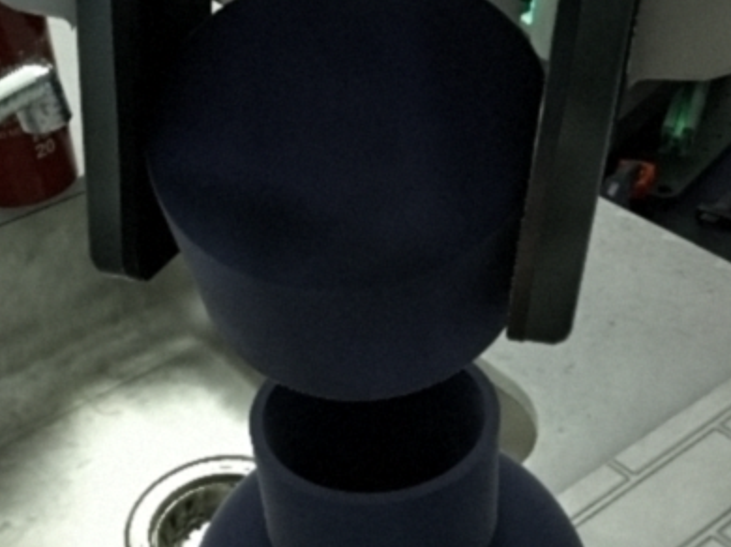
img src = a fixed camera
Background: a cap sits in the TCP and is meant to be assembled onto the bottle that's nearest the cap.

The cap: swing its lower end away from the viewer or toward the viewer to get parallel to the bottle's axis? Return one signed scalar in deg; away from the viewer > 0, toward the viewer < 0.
-23
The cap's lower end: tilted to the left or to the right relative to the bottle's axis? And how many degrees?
Right, 2°
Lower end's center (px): (362, 252)
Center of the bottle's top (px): (372, 411)
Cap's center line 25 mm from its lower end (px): (344, 122)
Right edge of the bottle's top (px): (500, 401)
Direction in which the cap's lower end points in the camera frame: [0.11, 0.41, 0.90]
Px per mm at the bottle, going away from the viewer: 4.6
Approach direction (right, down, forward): [0.09, 0.74, 0.66]
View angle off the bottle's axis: 48°
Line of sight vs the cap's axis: 33°
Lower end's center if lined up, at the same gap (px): (360, 253)
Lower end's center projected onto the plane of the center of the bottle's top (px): (374, 410)
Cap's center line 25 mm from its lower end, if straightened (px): (347, 63)
